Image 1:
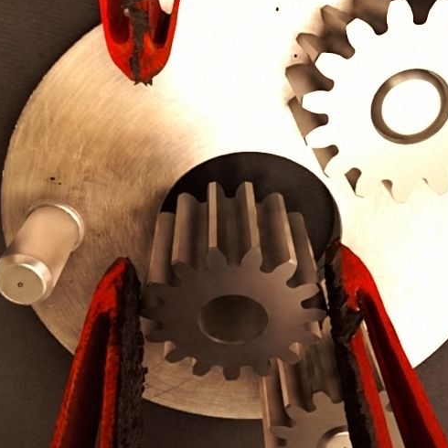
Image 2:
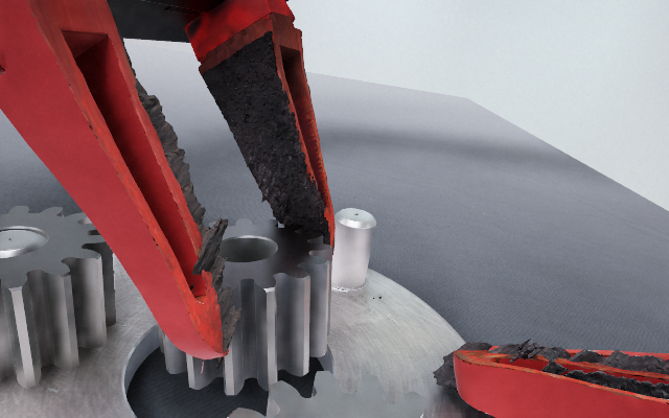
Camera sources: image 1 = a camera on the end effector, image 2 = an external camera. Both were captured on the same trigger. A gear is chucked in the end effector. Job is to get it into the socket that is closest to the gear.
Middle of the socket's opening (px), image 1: [247, 237]
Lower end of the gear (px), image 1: [229, 246]
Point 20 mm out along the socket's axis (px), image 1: [252, 282]
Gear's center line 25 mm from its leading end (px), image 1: [232, 319]
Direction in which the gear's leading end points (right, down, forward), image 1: [0.03, -0.48, 0.88]
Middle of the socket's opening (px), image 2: [235, 360]
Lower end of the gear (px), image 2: [248, 336]
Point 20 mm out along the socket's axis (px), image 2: [240, 293]
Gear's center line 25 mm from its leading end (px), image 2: [245, 249]
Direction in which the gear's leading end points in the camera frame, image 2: [-0.03, 0.95, 0.32]
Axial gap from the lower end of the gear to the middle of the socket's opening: 3.9 mm
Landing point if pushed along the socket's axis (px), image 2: [247, 348]
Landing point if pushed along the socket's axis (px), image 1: [228, 238]
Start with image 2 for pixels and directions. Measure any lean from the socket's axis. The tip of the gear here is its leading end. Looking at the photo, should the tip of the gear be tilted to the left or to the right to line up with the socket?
To the left.
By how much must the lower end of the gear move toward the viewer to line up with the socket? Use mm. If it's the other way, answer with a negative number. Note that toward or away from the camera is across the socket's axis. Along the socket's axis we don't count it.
4.4
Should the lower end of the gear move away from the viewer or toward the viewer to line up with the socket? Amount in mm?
Toward, 4.4 mm
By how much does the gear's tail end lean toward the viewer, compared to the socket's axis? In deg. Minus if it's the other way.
-4
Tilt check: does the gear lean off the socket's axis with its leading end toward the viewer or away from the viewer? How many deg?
Toward, 4°
